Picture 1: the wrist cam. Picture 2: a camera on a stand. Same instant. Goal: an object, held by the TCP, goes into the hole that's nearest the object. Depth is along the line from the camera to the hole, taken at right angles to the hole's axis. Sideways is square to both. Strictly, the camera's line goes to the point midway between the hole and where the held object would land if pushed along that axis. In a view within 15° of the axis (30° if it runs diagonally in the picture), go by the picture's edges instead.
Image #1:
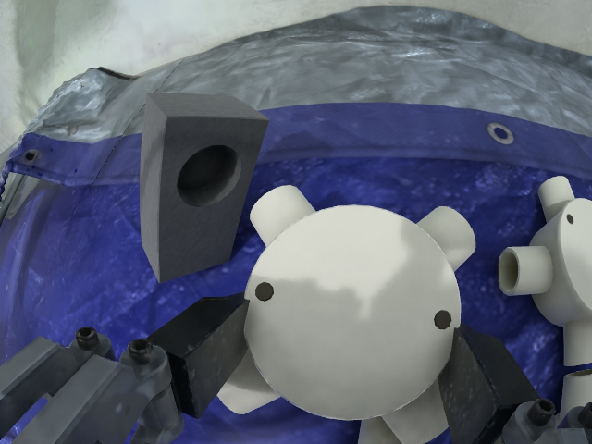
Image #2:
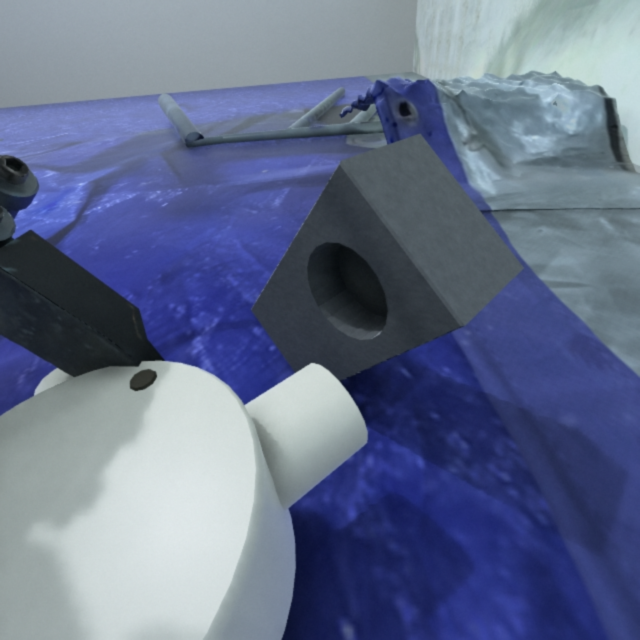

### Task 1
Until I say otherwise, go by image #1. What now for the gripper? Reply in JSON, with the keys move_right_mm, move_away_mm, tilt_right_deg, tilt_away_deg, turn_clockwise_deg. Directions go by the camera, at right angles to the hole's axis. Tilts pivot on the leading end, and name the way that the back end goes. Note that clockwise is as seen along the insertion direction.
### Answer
{"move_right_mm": -11.8, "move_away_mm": -19.9, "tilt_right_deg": 9, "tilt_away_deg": -4, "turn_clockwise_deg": 0}
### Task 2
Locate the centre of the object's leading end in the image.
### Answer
(274, 205)
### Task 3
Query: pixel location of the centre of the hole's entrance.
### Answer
(210, 177)
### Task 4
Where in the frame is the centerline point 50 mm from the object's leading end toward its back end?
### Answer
(343, 303)
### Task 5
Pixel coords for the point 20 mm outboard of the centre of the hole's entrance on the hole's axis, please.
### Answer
(234, 206)
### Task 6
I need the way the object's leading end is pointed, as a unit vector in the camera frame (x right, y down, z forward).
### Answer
[-0.53, -0.74, 0.42]
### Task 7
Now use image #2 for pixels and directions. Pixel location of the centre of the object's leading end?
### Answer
(336, 402)
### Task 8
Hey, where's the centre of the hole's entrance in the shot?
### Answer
(343, 293)
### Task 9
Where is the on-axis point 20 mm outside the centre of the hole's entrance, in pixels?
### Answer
(289, 328)
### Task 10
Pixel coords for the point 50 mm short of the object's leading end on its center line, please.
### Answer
(146, 539)
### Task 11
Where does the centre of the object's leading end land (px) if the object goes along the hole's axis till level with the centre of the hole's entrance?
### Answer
(381, 363)
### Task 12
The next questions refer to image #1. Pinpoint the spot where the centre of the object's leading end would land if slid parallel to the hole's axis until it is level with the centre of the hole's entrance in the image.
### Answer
(251, 182)
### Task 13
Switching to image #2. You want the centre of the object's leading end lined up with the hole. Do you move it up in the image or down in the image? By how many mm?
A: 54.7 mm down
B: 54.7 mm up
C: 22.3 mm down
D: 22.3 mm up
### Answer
D
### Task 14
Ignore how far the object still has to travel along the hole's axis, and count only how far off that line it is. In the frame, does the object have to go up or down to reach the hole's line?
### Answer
It has to go up in the frame.
